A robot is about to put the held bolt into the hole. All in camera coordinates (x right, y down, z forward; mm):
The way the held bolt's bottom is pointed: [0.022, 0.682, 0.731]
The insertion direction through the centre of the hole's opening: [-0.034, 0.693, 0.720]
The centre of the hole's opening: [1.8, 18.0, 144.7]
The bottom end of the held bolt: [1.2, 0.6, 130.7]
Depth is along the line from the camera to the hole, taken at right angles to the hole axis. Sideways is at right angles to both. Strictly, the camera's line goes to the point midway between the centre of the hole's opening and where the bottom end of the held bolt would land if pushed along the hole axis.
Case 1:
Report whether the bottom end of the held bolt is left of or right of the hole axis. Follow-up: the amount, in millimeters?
1.5 mm left
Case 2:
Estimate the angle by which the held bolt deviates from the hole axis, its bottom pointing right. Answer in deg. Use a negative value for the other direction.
3.2
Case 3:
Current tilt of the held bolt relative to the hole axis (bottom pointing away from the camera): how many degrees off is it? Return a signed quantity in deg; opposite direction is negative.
1.1
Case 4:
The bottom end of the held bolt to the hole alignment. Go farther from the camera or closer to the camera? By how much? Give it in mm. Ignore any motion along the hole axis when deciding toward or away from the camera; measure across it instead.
2.8 mm closer
